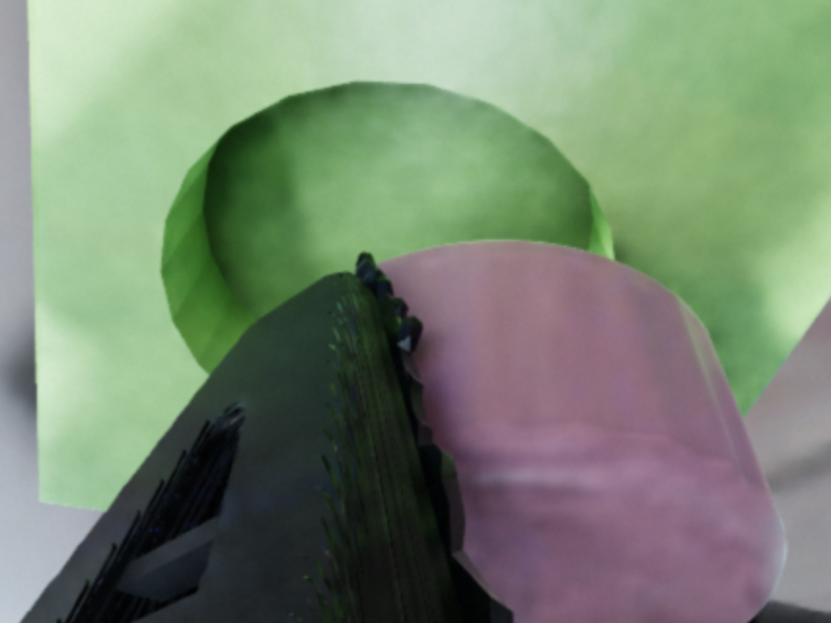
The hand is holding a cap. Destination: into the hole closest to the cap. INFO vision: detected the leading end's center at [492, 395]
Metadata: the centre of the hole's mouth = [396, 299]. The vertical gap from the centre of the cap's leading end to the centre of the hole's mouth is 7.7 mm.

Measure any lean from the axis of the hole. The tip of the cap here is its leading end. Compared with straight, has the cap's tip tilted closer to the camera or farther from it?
Closer to the camera.

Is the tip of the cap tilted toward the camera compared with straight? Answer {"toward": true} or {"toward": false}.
{"toward": true}
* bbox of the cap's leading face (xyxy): [270, 230, 706, 502]

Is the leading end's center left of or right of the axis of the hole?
right

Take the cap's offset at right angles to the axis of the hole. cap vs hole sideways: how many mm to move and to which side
12 mm, left
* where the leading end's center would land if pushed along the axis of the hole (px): [488, 354]
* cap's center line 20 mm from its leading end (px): [500, 561]
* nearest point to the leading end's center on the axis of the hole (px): [392, 339]
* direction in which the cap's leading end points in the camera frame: [-0.05, -0.66, 0.75]

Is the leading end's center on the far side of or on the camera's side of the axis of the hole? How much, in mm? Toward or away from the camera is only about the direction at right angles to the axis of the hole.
far side, 9 mm
